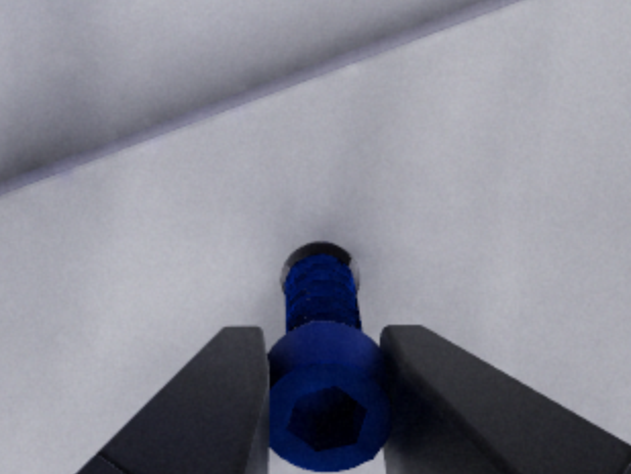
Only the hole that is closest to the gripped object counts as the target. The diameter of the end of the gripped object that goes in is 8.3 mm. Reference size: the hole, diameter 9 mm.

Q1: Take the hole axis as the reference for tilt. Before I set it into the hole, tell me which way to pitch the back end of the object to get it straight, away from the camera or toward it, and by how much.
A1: Toward the camera by 10°
